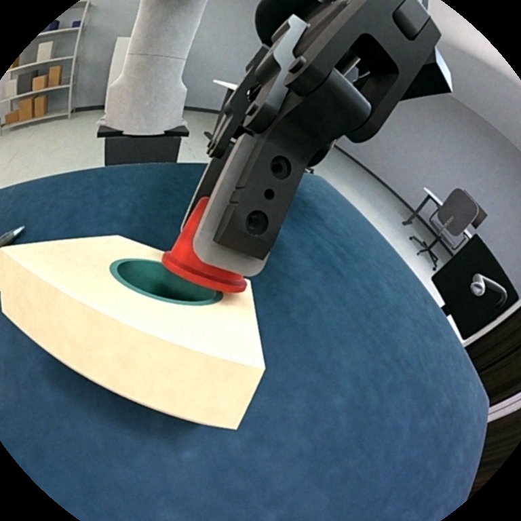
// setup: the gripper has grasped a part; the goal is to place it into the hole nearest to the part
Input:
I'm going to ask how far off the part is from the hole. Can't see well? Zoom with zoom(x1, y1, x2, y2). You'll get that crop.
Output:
zoom(70, 130, 350, 410)
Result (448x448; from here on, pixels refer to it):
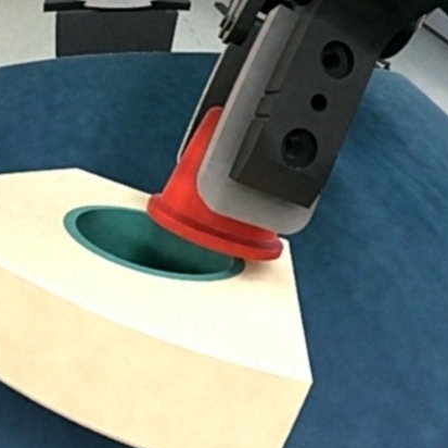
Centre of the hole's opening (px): [155, 236]
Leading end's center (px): [214, 229]
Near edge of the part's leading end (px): [215, 250]
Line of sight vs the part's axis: 77°
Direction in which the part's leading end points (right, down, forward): [-0.37, 0.93, 0.07]
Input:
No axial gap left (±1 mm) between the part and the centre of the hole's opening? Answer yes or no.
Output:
No
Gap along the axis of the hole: 0.5 cm
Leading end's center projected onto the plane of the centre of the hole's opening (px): [208, 248]
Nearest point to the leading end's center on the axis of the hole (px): [160, 217]
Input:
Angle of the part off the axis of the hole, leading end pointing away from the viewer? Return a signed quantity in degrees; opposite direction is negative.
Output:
-1
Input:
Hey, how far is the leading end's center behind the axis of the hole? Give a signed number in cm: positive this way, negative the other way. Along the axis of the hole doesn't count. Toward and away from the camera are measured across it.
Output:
0.3
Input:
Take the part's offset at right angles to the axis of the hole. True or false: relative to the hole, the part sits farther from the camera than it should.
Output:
True
